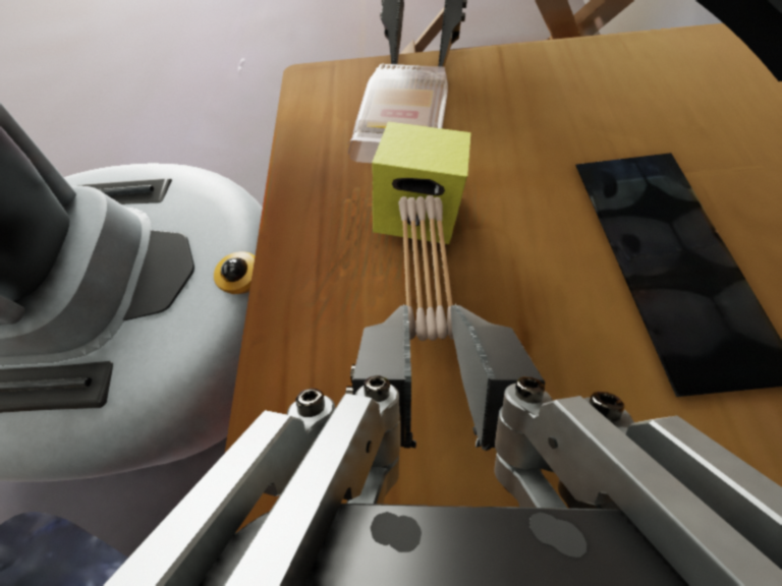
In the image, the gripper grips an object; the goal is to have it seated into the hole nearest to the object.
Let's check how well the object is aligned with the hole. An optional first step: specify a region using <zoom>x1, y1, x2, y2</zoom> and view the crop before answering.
<zoom>280, 120, 530, 370</zoom>
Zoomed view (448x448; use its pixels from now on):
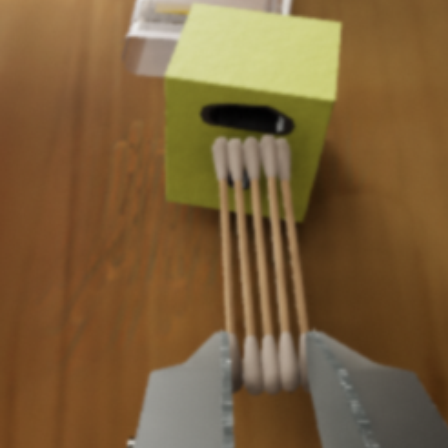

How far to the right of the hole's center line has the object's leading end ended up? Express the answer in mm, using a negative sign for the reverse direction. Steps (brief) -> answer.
Leading end at (250, 137), hole at (247, 116)
Gap along the axis ≈ 6.6 mm
Pushed straight in, it lands at (253, 122)
Its miss has a component of 7.0 px to the right
Scale that way ≈ 3.69 px/mm
Offset = 7.0 / 3.69 = 1.9 mm
Answer: 1.9

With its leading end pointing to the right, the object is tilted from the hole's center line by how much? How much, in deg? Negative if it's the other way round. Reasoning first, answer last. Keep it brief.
Leading end at (250, 137)
50 mm back along its center line: (264, 310)
If it were straight, that would be at (219, 280)
The difference has a component of 52.8 px to the right
At about 4.49 px/mm, that's 52.8 / 4.49 = 11.8 mm
Its back end leans asin(11.8 / 50) = 14° that way, so its leading end points to the left
Answer: -14

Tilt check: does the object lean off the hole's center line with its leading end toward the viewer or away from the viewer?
toward
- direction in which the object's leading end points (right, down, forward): [-0.03, -0.92, 0.39]
